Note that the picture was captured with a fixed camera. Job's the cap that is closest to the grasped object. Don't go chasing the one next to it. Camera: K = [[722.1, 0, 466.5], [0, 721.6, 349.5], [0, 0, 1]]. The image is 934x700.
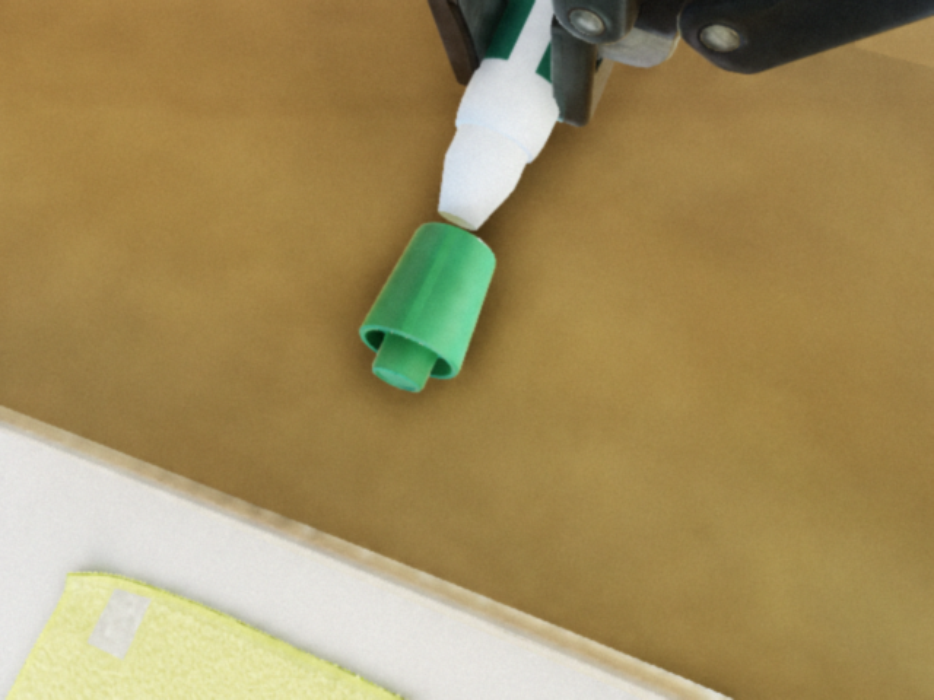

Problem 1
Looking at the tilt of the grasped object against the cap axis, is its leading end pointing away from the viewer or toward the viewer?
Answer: away
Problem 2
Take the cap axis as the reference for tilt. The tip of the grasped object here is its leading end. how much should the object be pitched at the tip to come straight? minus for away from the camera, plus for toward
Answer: +17°
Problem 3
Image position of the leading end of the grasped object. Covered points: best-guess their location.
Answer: [457, 220]
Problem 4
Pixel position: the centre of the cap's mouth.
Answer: [456, 247]
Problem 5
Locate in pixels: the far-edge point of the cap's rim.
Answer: [449, 262]
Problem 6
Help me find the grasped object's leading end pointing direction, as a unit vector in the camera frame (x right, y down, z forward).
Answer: [-0.42, 0.91, -0.02]
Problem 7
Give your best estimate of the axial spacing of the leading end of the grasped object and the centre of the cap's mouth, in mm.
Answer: 5.1 mm
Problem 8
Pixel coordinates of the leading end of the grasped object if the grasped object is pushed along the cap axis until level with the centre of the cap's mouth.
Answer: [447, 242]
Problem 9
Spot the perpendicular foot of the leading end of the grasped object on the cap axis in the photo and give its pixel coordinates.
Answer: [466, 225]
